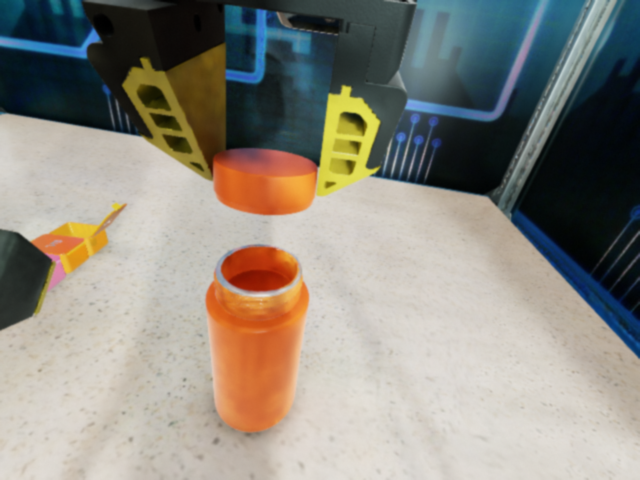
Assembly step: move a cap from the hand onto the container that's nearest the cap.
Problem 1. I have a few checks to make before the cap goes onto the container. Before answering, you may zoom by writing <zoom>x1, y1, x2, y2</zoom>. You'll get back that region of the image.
<zoom>140, 110, 360, 330</zoom>
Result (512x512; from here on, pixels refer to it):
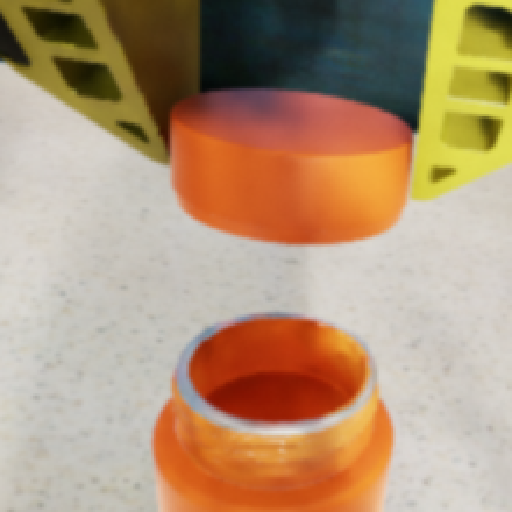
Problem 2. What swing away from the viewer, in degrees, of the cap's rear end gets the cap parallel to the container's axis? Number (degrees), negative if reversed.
-2
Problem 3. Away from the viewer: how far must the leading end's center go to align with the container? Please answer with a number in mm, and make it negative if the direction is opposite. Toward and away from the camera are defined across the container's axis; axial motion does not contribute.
-27.8
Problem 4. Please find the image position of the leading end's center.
(292, 198)
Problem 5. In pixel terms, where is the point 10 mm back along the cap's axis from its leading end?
(294, 155)
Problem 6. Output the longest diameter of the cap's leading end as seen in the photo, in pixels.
228
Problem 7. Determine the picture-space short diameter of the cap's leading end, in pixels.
81
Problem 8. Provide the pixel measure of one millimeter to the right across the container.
4.9
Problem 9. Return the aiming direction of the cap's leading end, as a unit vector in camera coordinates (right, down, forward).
[-0.14, 0.87, 0.48]
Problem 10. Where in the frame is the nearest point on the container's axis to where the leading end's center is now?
(283, 256)
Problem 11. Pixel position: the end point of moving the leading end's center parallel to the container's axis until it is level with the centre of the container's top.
(288, 295)
